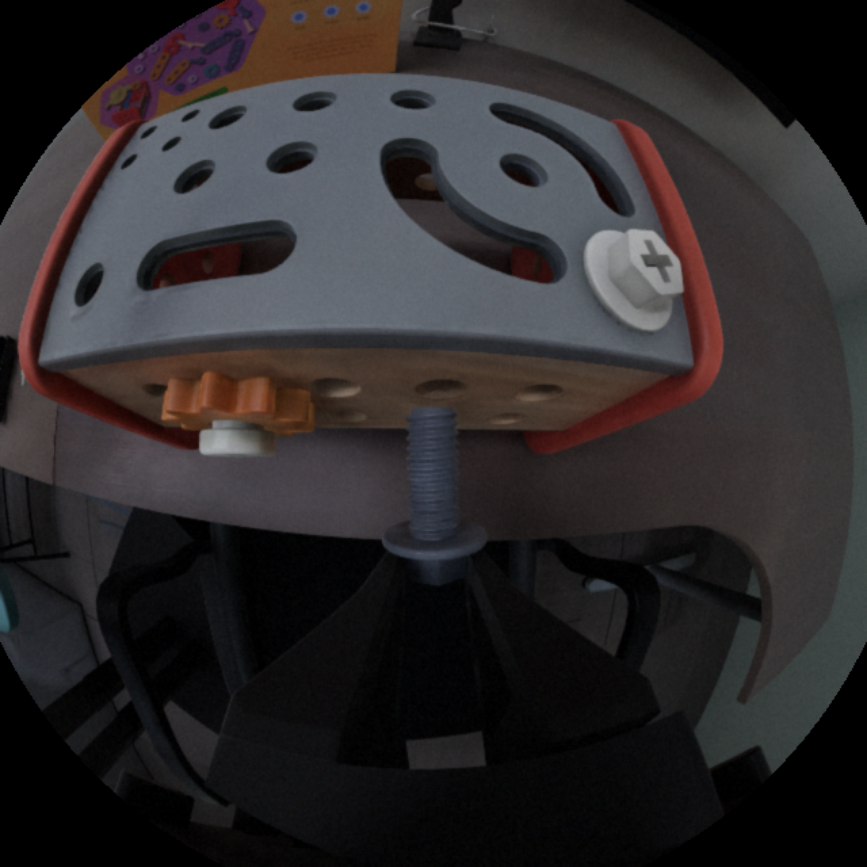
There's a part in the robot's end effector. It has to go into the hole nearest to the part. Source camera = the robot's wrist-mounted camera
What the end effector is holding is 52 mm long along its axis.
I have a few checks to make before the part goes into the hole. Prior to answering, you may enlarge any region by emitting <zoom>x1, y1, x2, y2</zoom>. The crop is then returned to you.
<zoom>280, 300, 570, 590</zoom>
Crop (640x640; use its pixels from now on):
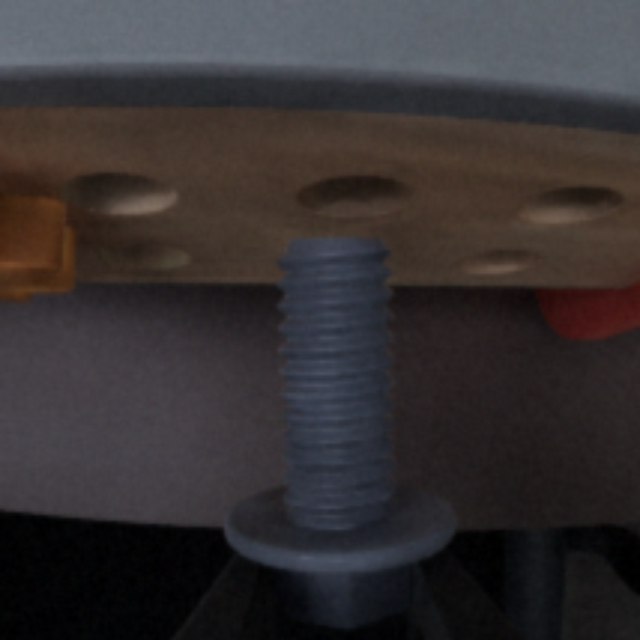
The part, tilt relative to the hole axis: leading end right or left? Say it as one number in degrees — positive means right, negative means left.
0.4
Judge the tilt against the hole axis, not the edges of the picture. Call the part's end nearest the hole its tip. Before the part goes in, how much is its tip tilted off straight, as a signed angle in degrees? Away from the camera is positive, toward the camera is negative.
-14.7°
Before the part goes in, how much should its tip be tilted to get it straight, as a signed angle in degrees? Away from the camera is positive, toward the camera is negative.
+14.7°
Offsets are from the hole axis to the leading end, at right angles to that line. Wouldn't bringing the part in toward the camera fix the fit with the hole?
No
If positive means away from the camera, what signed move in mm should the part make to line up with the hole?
+6.3 mm
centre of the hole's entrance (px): (355, 197)
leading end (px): (337, 239)
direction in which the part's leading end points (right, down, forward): [-0.02, -1.00, -0.03]
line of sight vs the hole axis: 69.5°
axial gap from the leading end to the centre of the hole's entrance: 8.4 mm
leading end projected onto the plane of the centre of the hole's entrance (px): (336, 182)
